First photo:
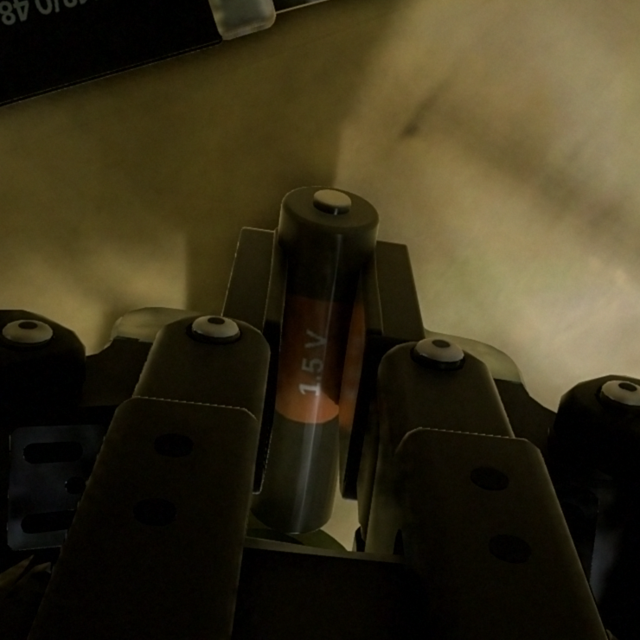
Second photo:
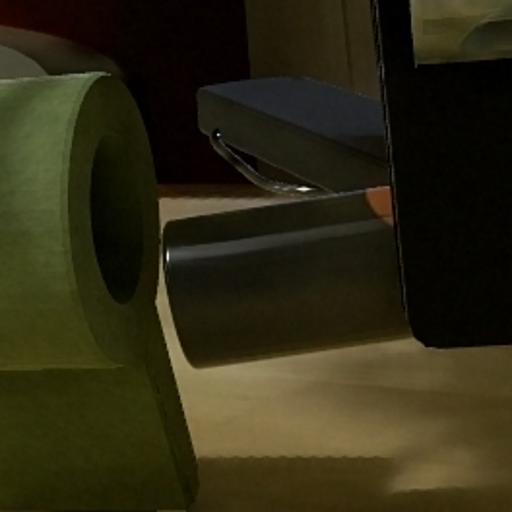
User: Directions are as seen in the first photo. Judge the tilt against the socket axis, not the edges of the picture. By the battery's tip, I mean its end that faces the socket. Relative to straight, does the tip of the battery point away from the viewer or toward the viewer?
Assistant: away
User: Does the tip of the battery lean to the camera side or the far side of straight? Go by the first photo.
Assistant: It leans to the far side, by 8°.
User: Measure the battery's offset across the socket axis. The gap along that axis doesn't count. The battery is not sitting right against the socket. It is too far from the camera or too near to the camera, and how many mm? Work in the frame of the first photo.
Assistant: Too far from the camera, by 7.7 mm.
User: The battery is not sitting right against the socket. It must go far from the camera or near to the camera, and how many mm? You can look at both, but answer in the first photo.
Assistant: Near to the camera, by 7.7 mm.
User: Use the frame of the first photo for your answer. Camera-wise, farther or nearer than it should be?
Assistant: Farther
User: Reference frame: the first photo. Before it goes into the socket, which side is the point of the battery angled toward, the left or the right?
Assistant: It's angled toward the right.
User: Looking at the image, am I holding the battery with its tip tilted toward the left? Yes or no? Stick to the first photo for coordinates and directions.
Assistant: No
